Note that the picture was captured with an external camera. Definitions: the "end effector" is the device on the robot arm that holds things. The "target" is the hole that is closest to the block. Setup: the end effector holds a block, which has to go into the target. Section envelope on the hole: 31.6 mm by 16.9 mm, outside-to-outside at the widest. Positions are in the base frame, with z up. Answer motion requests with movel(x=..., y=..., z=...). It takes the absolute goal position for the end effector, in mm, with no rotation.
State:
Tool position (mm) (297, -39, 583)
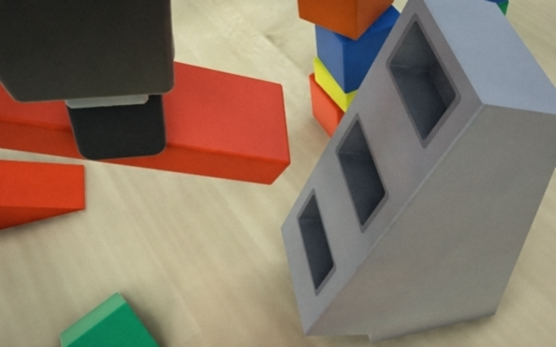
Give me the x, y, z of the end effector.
(297, -39, 583)
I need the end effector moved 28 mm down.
movel(x=297, y=-39, z=555)
